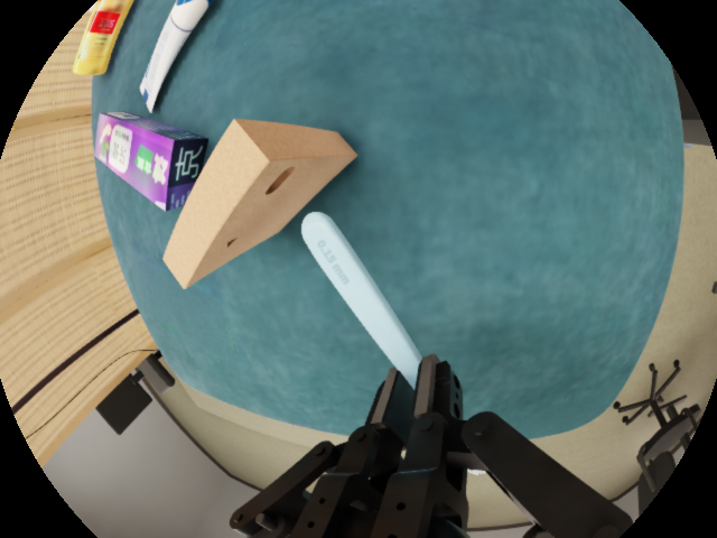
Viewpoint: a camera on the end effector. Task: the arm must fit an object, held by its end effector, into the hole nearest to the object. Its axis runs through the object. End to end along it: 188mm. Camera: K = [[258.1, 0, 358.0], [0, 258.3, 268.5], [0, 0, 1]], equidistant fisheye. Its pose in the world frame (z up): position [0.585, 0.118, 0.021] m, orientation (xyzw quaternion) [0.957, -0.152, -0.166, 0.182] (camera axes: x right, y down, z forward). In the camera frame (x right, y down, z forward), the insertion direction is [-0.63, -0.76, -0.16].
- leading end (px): [308, 214]
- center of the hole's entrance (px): [279, 180]
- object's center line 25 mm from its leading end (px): [341, 266]
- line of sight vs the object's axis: 83°
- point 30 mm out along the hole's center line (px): [329, 240]
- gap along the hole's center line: 16.4 mm
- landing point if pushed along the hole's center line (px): [283, 184]
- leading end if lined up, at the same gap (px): [306, 212]

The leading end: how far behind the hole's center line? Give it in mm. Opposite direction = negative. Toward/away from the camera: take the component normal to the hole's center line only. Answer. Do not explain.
+7.1

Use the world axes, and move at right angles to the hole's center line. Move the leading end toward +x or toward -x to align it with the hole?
+x

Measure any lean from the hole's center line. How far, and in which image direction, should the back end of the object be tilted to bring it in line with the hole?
7° to the right

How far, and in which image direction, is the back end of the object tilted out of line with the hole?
7° to the left

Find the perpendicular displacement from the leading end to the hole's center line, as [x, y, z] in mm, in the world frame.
[3.0, 1.1, 6.4]

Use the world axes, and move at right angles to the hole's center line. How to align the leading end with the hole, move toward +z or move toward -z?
+z
